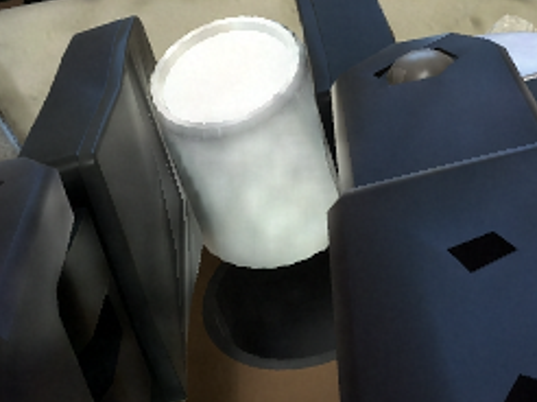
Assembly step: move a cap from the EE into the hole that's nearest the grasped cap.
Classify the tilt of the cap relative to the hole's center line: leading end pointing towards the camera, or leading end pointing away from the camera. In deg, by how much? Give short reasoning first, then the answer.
Leading end at (278, 198)
10 mm back along its center line: (252, 135)
If it were straight, that would be at (250, 122)
The difference has a component of 11.5 px towards the camera
At about 5.73 px/mm, that's 11.5 / 5.73 = 2.0 mm
Its tail end leans asin(2.0 / 10) = 12° that way, so its leading end points away from the camera
Final answer: 12° away

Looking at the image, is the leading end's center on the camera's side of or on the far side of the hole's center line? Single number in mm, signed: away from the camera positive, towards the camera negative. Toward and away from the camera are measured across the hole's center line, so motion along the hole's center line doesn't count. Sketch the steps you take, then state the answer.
Leading end at (278, 198), hole at (307, 283)
Gap along the axis ≈ 7.9 mm
Pushed straight in, it lands at (298, 254)
Its miss has a component of 30.5 px away from the camera
Scale that way ≈ 6.46 px/mm
Offset = 30.5 / 6.46 = 4.7 mm
Final answer: 4.7

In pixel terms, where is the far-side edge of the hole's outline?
(285, 224)

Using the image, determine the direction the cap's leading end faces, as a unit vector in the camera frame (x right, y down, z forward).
[0.24, 0.72, 0.65]

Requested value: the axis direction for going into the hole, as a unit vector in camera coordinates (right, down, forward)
[0.27, 0.83, 0.48]

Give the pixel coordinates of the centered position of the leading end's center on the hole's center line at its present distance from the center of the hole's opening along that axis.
(286, 226)
